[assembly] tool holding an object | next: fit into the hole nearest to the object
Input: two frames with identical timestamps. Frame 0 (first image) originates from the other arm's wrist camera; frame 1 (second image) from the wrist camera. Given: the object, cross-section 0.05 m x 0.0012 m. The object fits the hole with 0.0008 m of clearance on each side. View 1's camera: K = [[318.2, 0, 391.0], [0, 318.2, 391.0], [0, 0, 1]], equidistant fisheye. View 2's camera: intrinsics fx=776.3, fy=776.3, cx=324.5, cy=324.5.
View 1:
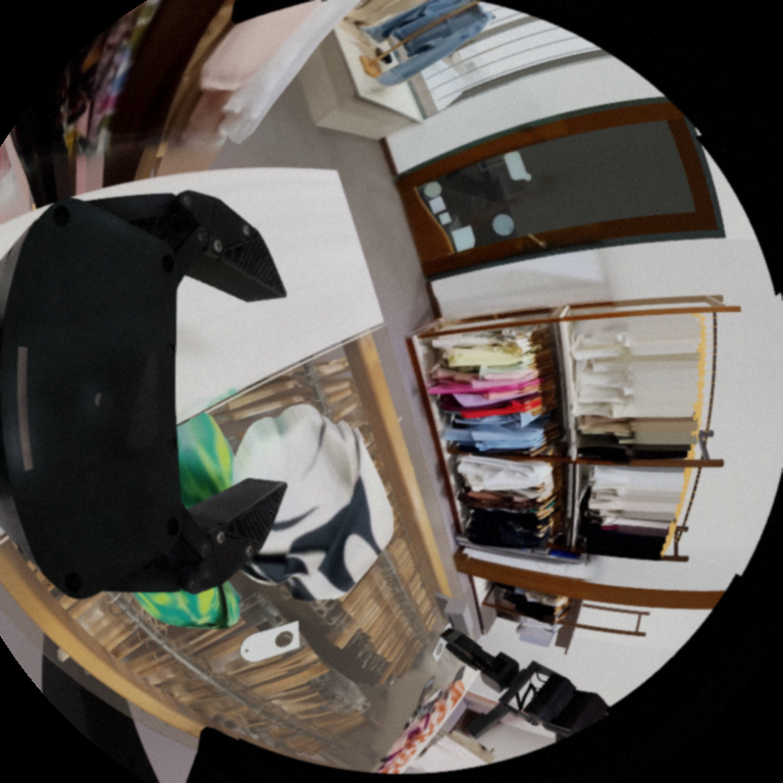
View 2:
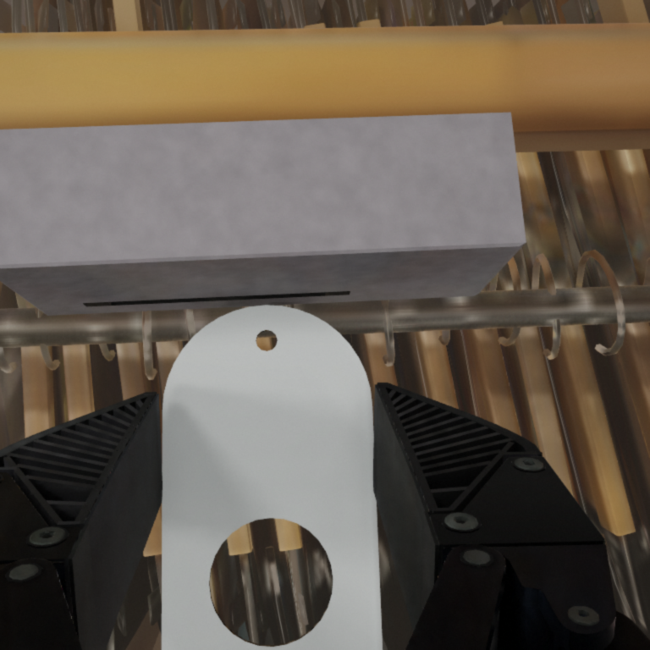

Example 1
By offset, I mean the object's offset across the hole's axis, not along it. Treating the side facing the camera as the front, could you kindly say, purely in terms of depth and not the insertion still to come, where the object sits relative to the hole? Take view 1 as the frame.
Behind it

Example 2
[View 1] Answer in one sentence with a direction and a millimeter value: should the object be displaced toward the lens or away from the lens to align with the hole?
It should be displaced 11.6 mm toward the lens.

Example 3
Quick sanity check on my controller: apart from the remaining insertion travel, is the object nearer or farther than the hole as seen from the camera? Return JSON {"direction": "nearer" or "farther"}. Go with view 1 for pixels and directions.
{"direction": "farther"}

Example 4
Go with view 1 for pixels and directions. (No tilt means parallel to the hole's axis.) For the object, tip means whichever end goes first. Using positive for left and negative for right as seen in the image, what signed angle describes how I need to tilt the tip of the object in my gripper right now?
3°

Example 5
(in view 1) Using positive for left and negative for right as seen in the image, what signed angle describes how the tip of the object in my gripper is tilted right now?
-3°

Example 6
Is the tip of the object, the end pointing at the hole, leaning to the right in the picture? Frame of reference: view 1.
Yes
